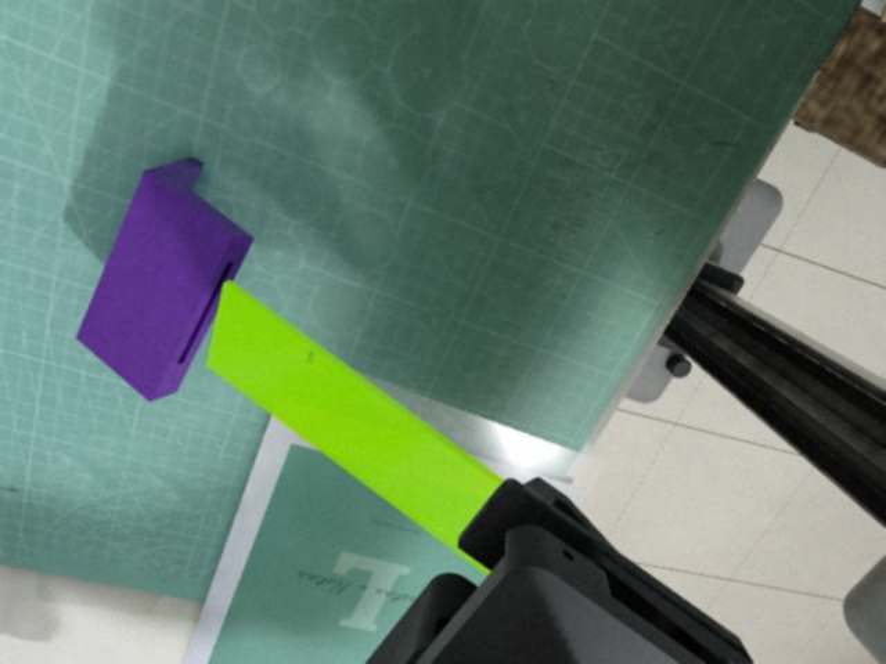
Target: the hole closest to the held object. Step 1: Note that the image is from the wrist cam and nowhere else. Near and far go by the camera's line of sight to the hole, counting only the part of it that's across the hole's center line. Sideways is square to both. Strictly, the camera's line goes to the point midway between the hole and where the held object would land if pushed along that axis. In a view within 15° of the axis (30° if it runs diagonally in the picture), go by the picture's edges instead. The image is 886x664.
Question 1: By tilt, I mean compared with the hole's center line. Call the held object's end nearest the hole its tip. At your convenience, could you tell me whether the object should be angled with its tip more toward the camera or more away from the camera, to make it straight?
Away
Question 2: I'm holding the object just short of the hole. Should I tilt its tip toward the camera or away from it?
Away from the camera.
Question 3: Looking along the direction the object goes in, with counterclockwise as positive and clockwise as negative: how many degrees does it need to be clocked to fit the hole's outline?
-22°
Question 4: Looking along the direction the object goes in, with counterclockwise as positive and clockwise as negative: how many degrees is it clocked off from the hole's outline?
22°
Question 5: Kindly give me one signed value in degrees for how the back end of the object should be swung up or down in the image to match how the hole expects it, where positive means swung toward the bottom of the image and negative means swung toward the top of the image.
+3°
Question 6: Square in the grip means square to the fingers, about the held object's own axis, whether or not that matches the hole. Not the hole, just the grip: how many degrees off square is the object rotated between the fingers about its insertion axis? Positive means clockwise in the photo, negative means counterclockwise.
-27°
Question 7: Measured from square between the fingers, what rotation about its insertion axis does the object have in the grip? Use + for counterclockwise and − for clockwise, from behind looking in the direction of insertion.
27°
